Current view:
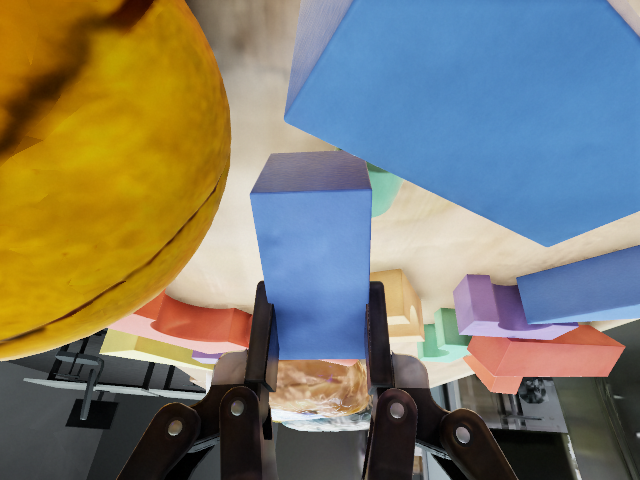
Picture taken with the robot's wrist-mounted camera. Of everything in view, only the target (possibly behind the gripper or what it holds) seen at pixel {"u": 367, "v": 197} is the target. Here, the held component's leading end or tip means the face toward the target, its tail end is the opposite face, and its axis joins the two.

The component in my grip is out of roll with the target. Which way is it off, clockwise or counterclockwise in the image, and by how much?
Counterclockwise, by 10.0°.
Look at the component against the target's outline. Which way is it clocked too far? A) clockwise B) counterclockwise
B
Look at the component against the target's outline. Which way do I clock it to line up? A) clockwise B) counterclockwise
A
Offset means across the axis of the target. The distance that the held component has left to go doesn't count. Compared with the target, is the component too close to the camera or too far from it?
Too close
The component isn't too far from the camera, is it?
No, it isn't.
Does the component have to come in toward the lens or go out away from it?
out
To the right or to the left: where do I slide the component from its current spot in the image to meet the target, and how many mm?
To the right, 21.0 mm
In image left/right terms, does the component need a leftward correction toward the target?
No
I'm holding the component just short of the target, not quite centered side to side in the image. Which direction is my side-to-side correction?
Rightward.
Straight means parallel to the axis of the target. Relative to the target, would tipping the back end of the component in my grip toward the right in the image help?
No
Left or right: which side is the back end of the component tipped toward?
Right
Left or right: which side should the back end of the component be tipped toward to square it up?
Left
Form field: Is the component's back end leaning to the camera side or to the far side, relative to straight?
The back end leans 27.5° to the camera side.
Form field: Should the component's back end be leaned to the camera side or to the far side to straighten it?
The back end should be leaned 27.5° to the far side.
